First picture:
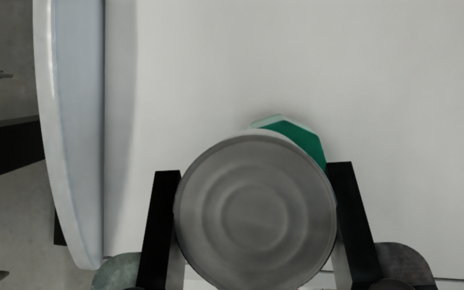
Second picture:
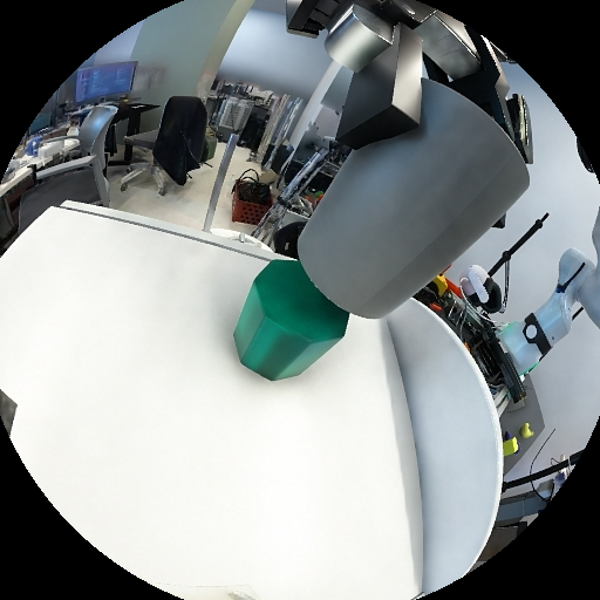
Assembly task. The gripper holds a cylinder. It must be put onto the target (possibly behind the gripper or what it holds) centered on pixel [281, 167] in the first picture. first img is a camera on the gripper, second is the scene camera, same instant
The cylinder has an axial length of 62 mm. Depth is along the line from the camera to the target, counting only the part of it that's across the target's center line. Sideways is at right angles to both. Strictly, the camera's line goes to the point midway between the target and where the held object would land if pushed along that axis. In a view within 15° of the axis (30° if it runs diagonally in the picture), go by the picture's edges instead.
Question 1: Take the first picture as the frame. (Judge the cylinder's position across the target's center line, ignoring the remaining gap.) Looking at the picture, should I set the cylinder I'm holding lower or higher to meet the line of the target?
higher
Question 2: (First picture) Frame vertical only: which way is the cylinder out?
Toward the bottom
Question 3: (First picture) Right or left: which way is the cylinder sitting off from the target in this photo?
left
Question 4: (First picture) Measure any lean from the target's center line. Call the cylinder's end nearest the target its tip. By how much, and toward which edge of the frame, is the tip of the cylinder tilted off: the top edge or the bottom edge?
4° toward the bottom edge
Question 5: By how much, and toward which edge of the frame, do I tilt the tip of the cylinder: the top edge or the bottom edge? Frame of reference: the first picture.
4° toward the top edge
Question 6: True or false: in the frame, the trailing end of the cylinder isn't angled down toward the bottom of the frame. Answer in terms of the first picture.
True
